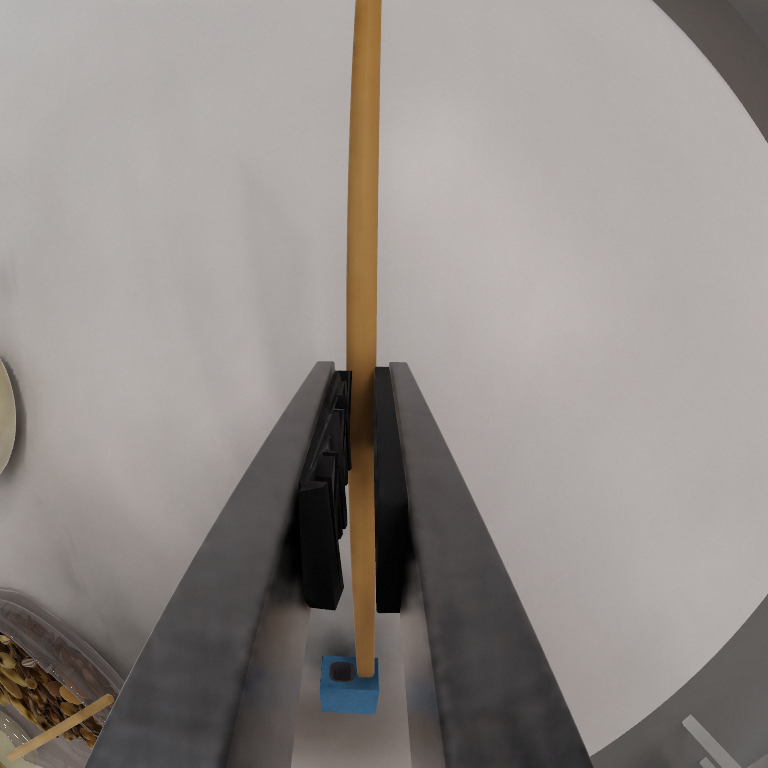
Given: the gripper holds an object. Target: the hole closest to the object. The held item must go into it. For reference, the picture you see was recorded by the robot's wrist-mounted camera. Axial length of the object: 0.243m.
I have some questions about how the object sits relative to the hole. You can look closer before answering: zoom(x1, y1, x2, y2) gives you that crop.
zoom(330, 600, 440, 710)
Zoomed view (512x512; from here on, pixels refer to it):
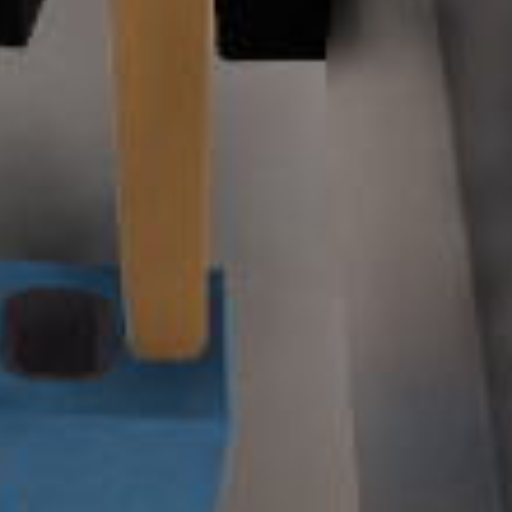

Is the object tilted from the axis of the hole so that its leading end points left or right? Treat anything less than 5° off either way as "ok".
ok

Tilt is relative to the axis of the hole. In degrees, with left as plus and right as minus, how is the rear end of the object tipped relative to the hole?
+3.4°

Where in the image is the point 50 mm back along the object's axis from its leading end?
(158, 18)

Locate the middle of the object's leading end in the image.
(166, 331)

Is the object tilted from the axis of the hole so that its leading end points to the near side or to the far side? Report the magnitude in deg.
far side, 4.7°

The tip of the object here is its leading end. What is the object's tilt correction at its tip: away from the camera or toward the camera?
The tip needs 4.7° toward the camera.

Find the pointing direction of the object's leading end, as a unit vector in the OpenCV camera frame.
[-0.02, 0.93, 0.37]

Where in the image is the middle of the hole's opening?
(55, 334)

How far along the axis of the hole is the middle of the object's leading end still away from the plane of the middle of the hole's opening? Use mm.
1.3 mm

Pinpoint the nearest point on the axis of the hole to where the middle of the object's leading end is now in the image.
(55, 326)

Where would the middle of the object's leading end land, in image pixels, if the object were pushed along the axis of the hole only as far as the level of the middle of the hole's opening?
(165, 339)
